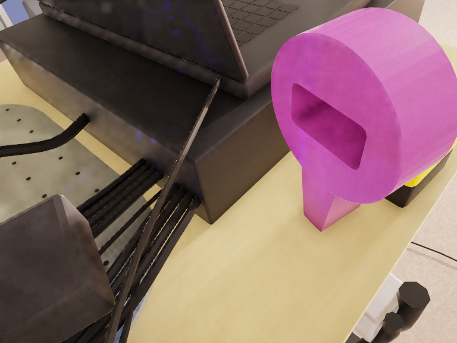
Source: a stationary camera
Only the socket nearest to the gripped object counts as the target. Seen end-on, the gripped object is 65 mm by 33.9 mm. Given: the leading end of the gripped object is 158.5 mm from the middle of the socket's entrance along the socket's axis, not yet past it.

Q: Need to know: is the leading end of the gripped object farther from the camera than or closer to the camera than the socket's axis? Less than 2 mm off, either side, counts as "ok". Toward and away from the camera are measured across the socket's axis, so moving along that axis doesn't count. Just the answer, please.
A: ok
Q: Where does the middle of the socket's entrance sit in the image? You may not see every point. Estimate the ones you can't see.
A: (323, 125)
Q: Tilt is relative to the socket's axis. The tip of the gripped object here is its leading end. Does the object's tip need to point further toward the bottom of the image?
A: Yes
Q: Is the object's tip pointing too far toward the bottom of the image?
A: No
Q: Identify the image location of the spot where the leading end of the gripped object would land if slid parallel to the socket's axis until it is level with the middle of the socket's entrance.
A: (322, 122)
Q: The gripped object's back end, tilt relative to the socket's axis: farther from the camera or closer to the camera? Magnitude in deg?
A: 5.2° farther
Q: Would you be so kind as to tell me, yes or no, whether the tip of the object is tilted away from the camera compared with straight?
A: No
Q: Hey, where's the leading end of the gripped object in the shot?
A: (89, 245)
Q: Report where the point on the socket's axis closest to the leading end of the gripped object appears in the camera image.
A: (91, 249)
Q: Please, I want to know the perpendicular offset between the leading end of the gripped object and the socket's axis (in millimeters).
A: 2
